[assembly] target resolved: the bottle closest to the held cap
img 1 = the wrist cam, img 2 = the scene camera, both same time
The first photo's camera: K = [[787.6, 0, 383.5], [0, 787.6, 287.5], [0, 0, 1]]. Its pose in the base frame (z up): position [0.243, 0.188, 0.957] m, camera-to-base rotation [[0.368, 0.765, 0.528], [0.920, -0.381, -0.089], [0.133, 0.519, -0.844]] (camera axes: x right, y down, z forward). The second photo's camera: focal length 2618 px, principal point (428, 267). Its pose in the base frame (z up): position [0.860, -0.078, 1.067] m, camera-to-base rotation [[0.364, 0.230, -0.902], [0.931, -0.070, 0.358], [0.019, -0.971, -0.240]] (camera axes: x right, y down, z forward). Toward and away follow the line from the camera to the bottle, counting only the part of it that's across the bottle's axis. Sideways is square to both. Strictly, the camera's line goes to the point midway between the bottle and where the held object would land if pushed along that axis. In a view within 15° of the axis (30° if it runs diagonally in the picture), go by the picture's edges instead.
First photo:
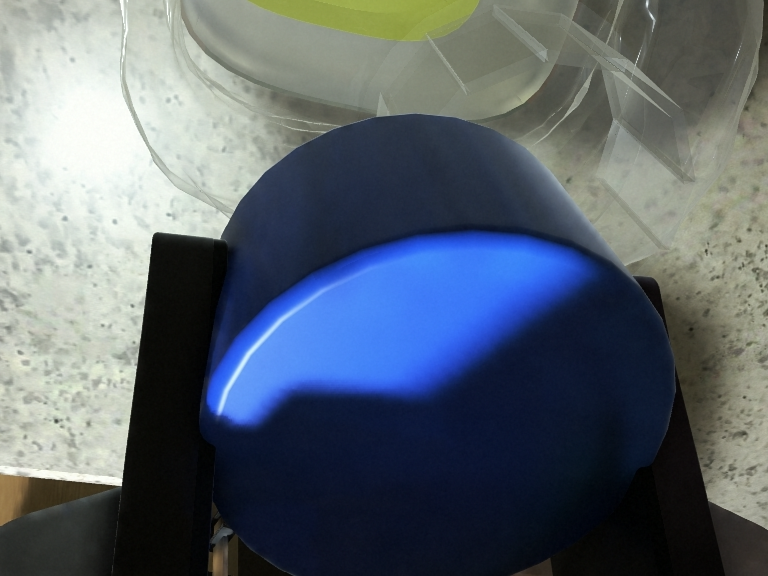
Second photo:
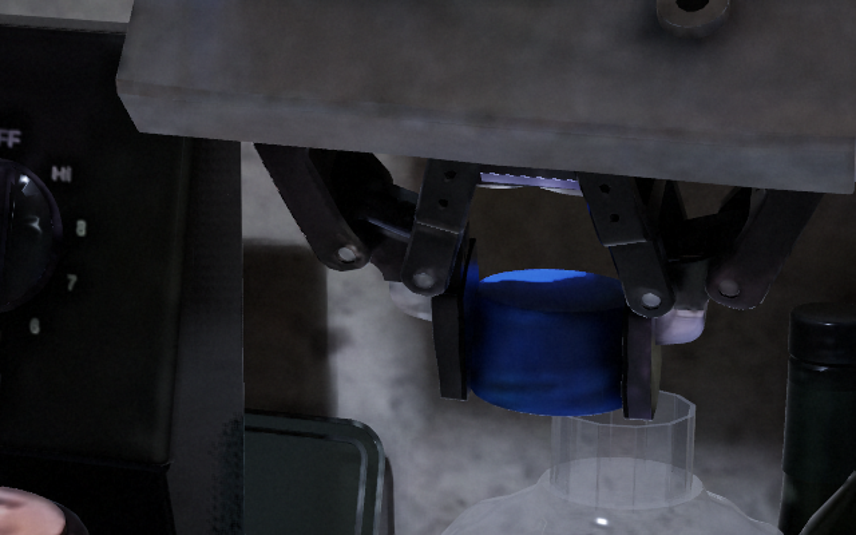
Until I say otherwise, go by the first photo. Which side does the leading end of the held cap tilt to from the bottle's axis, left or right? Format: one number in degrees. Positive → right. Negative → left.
0
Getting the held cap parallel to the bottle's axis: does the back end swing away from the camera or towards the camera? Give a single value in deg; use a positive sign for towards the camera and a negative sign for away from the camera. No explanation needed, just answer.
1
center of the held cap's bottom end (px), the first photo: (399, 286)
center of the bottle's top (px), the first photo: (546, 205)
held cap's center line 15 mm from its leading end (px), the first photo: (424, 368)
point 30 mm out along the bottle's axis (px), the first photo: (653, 356)
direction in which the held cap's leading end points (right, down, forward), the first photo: [-0.15, -0.53, 0.83]
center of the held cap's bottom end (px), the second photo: (553, 391)
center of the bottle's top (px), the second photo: (624, 406)
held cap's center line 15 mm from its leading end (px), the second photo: (556, 333)
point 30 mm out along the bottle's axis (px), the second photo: (628, 290)
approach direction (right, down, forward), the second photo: [-0.02, 0.97, 0.24]
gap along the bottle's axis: 5.3 mm
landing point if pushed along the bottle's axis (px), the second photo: (553, 412)
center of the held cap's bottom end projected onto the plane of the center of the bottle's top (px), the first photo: (392, 263)
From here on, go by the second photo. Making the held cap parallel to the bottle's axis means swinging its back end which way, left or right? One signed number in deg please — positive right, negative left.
-1
